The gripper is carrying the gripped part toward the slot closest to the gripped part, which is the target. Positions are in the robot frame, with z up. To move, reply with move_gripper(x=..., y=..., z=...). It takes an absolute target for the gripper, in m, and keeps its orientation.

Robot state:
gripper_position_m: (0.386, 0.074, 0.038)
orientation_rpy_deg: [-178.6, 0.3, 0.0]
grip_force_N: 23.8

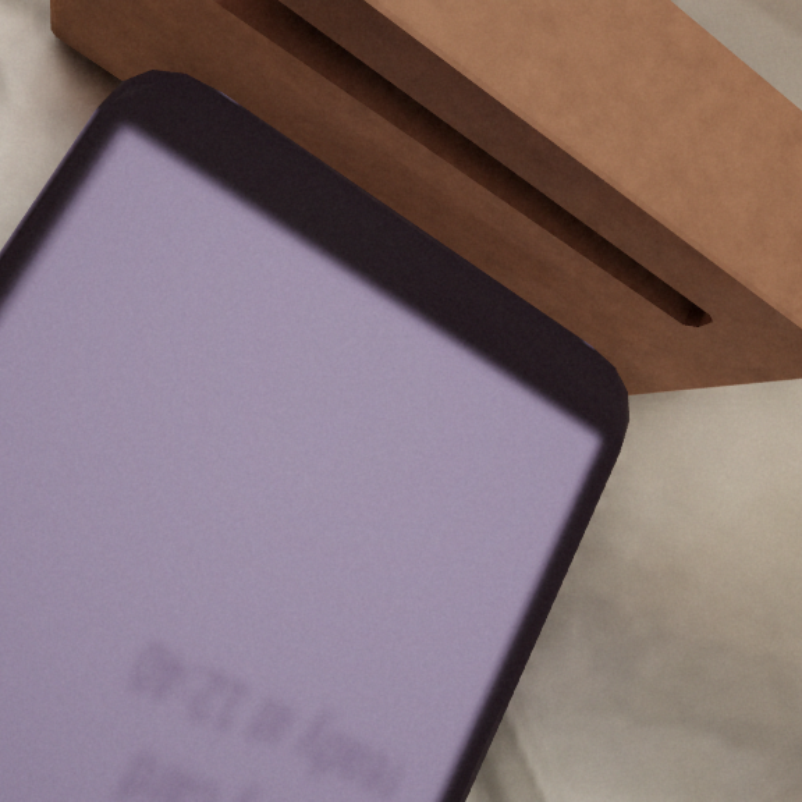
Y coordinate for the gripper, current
0.074
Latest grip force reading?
23.8 N
